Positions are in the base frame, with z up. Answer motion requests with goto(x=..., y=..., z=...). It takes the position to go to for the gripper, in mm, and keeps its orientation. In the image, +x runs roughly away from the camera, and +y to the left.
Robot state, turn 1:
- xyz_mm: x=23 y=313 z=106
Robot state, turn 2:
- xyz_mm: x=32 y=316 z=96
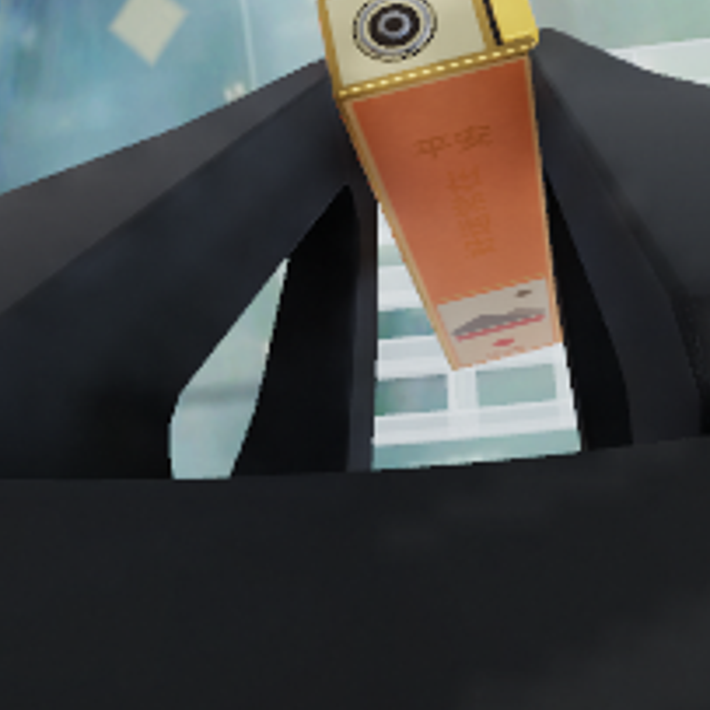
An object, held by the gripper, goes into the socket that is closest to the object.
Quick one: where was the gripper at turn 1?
x=23 y=313 z=106
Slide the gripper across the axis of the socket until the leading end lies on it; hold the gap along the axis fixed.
goto(x=32, y=316, z=96)
